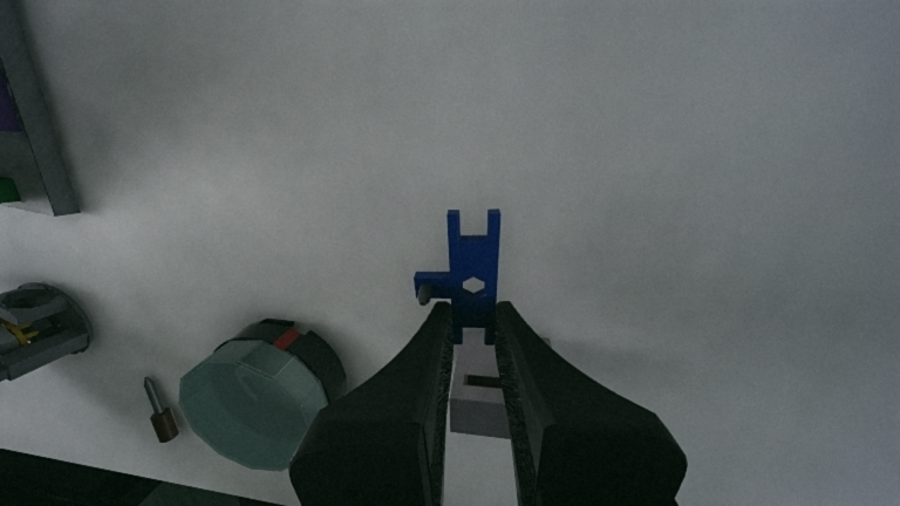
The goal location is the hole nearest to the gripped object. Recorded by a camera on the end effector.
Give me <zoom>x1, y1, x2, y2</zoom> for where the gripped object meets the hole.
<zoom>300, 190, 590, 480</zoom>
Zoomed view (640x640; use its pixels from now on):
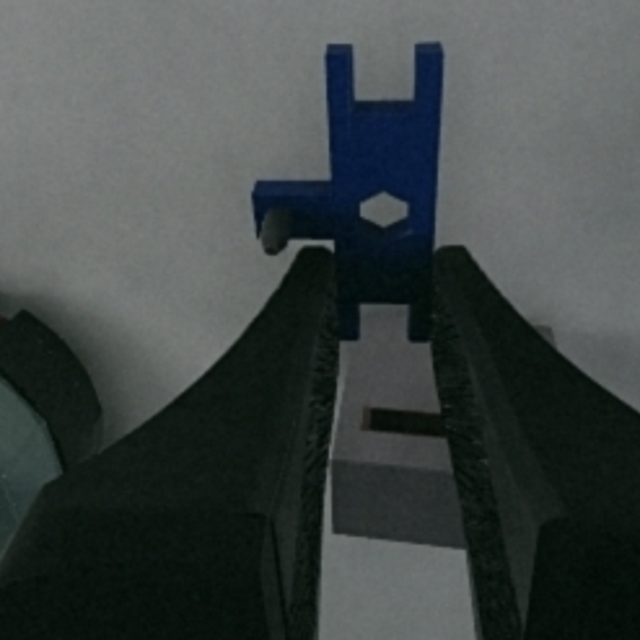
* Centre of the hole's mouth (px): (413, 422)
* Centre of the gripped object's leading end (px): (383, 333)
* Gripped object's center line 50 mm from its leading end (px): (383, 115)
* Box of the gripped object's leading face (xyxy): [338, 323, 429, 343]
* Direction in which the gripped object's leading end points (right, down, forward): [0.04, 0.87, 0.50]
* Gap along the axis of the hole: 25.8 mm
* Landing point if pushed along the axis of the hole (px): (383, 433)

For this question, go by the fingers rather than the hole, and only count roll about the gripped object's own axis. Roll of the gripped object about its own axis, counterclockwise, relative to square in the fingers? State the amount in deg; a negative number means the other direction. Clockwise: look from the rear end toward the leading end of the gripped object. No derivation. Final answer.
-1

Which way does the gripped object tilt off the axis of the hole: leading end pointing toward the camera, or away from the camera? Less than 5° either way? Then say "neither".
Away

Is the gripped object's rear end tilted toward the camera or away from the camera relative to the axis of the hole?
Toward

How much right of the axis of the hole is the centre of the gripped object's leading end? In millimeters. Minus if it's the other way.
-6.6

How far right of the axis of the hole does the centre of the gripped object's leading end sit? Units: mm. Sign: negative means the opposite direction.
-6.6

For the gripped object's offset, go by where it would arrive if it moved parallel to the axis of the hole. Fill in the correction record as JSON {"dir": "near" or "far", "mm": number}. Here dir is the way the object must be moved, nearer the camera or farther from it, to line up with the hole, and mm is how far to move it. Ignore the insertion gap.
{"dir": "far", "mm": 3.7}

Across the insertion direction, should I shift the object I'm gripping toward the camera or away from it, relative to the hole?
I should shift it away from the camera.
